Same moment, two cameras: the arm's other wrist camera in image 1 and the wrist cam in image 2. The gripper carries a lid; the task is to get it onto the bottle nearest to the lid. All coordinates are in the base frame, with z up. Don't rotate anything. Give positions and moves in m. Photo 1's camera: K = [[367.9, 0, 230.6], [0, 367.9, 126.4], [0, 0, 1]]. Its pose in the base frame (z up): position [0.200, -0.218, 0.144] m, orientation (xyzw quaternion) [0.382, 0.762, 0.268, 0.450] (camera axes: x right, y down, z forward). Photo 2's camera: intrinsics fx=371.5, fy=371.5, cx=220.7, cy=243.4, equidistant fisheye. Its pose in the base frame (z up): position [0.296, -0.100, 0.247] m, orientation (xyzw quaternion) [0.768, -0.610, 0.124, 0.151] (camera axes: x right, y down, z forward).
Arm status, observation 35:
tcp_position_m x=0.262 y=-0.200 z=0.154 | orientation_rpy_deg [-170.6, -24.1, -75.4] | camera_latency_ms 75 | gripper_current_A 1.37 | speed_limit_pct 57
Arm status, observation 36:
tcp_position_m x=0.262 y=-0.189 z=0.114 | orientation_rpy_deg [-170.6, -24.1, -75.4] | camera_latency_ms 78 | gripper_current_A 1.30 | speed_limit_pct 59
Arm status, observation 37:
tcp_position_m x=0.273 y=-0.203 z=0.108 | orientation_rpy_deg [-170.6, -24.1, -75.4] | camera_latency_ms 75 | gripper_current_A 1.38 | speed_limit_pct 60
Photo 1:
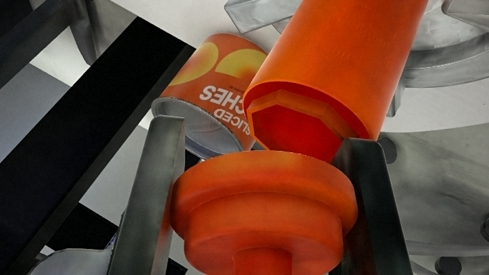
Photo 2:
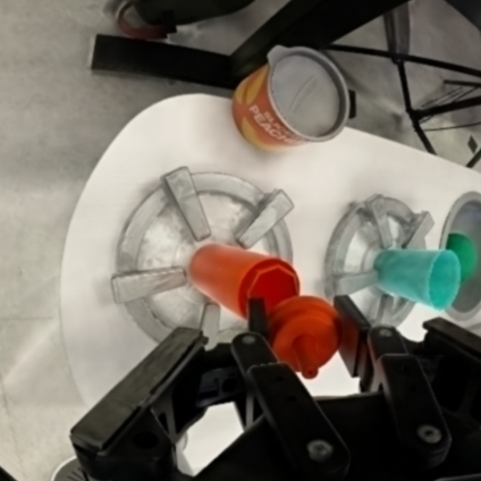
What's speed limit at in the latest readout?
60%
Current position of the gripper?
x=0.273 y=-0.203 z=0.108
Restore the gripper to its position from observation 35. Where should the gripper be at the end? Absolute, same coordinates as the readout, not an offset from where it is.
x=0.262 y=-0.200 z=0.154
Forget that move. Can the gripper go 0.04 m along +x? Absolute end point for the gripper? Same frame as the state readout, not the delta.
x=0.313 y=-0.203 z=0.108
